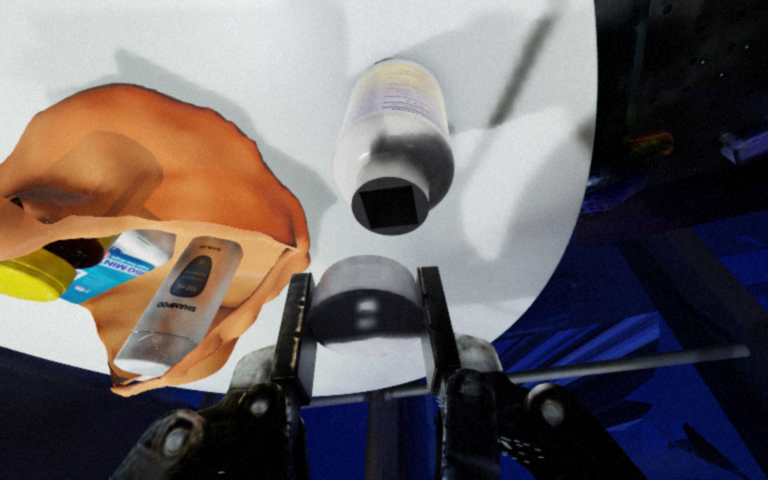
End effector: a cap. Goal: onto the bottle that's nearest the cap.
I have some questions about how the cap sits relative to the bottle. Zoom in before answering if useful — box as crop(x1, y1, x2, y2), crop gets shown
crop(270, 190, 490, 410)
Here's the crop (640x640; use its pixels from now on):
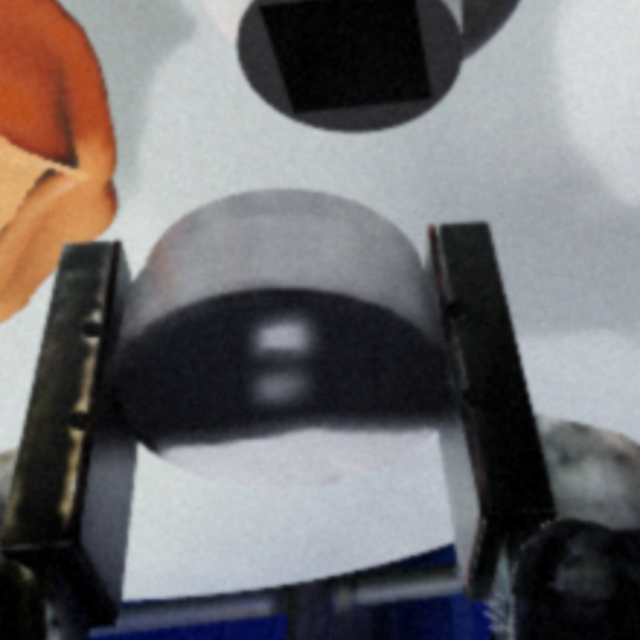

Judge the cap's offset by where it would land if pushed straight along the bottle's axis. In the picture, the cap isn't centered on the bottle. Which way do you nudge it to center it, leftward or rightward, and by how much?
Rightward, 6 mm

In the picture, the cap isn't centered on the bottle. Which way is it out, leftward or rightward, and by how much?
Leftward, 6 mm

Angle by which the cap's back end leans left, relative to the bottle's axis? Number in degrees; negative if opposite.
-4

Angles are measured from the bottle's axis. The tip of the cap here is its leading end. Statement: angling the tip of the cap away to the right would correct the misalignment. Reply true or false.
true

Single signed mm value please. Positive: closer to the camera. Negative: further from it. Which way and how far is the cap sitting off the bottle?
-14

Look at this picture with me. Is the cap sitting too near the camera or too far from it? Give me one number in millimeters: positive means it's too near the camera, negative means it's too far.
-14 mm

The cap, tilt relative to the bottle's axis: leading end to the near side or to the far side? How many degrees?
far side, 8°

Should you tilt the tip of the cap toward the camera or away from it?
toward
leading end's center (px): (285, 291)
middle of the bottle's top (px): (349, 55)
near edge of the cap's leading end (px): (290, 188)
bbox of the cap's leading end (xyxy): [143, 189, 425, 375]
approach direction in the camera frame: [0.06, -0.73, 0.68]
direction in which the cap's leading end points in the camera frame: [-0.02, -0.64, 0.77]
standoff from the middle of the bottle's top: 31 mm
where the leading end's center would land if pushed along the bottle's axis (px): (303, 121)
